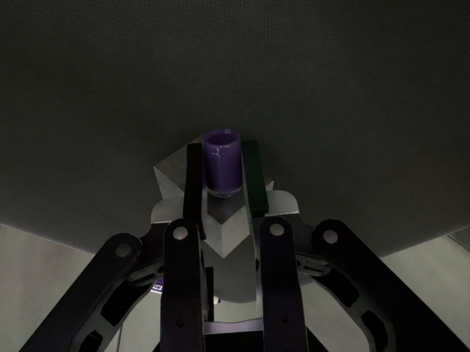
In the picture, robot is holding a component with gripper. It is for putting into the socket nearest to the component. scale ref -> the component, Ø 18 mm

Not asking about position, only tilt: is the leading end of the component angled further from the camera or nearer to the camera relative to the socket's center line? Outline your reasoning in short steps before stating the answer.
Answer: Leading end at (225, 190)
20 mm back along its center line: (222, 155)
If it were straight, that would be at (224, 163)
The difference has a component of 8.4 px further from the camera
At about 1.68 px/mm, that's 8.4 / 1.68 = 5.0 mm
Its back end leans asin(5.0 / 20) = 14° that way, so its leading end points nearer to the camera
Final answer: Nearer

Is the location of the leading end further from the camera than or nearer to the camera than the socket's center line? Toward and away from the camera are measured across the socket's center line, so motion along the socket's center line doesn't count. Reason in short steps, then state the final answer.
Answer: Leading end at (225, 190), socket at (223, 182)
Gap along the axis ≈ 3.5 mm
Pushed straight in, it lands at (225, 194)
Its miss has a component of 11.9 px nearer to the camera
Scale that way ≈ 1.6 px/mm
Offset = 11.9 / 1.6 = 7.4 mm
Final answer: Nearer

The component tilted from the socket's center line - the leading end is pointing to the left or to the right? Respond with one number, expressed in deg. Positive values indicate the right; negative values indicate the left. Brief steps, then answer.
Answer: Leading end at (225, 190)
20 mm back along its center line: (222, 155)
If it were straight, that would be at (224, 163)
The difference has a component of 1.4 px to the left
At about 2.27 px/mm, that's 1.4 / 2.27 = 0.6 mm
Its back end leans asin(0.6 / 20) = 2° that way, so its leading end points to the right
Final answer: 2

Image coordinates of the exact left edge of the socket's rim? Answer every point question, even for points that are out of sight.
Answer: (205, 183)

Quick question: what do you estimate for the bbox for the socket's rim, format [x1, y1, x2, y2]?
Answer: [205, 168, 242, 197]

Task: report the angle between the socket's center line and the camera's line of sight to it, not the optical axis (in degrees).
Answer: 38 degrees

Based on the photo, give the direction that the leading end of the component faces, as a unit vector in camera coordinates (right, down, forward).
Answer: [0.04, 0.80, 0.59]

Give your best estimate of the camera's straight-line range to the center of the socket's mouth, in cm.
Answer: 16.2 cm

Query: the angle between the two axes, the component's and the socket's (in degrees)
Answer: 15 degrees
